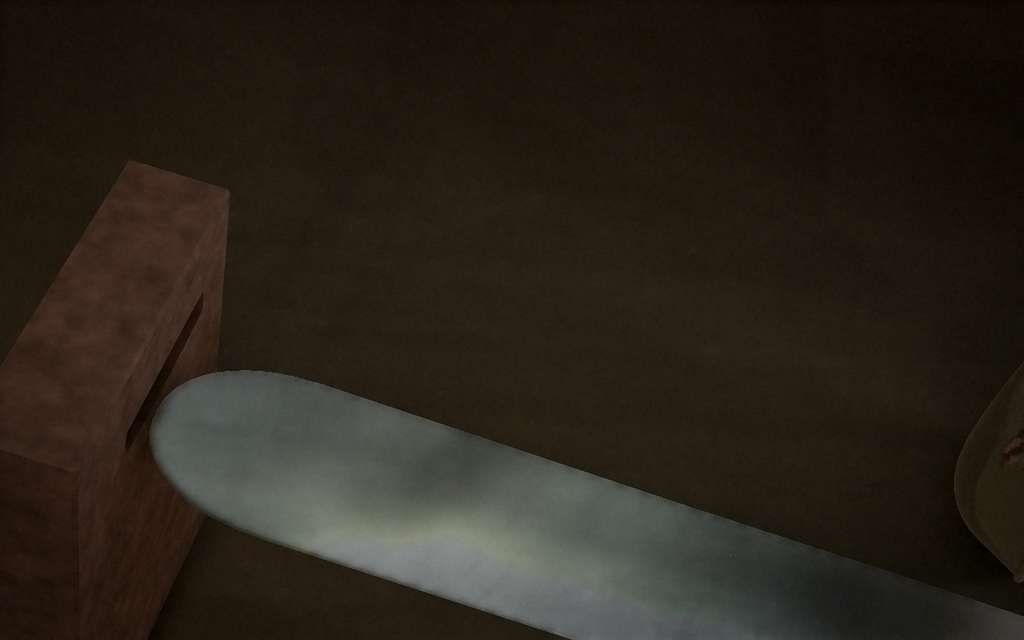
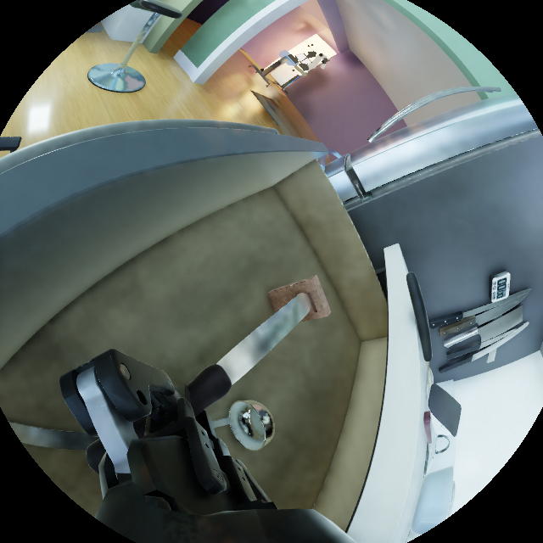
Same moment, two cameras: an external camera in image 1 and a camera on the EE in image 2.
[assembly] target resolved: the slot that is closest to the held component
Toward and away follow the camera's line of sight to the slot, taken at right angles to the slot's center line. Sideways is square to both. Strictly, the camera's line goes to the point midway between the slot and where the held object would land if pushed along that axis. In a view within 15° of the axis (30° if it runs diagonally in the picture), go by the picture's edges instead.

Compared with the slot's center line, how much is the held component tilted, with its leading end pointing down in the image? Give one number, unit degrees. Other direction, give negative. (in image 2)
-0.2
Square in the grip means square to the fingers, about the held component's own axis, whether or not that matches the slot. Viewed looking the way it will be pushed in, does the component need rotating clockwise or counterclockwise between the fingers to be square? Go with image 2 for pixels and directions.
counterclockwise
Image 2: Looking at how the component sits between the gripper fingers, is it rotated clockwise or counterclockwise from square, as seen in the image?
Clockwise
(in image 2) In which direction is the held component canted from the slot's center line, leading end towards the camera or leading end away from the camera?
towards
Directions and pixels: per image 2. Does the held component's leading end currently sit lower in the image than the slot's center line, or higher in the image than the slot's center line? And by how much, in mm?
higher, 6.7 mm
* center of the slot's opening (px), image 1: [166, 370]
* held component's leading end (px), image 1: [154, 414]
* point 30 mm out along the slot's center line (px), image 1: [370, 433]
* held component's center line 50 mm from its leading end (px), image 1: [498, 527]
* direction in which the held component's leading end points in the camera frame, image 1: [-0.95, -0.32, -0.05]
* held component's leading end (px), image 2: [309, 298]
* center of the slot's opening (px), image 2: [312, 302]
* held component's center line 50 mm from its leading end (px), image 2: [288, 317]
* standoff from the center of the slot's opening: 1.1 mm
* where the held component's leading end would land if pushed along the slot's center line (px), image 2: [309, 298]
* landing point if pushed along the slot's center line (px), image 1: [147, 411]
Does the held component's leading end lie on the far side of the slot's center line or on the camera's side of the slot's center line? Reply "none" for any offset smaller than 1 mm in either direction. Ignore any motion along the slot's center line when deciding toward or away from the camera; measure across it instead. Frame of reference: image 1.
camera's side
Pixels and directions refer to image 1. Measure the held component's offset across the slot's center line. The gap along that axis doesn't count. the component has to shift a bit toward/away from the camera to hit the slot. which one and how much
away, 3.2 mm
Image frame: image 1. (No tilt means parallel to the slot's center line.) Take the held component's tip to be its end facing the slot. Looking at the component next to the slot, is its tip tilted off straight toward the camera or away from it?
Its tip is tilted off toward the camera.
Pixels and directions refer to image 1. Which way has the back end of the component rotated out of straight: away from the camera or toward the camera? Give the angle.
Away from the camera, 5.8°
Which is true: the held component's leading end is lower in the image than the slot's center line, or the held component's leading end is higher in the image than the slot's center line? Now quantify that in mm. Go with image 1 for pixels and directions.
lower, 6.2 mm
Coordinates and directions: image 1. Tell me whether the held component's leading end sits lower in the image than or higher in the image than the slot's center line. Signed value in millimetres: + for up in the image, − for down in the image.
-6.2
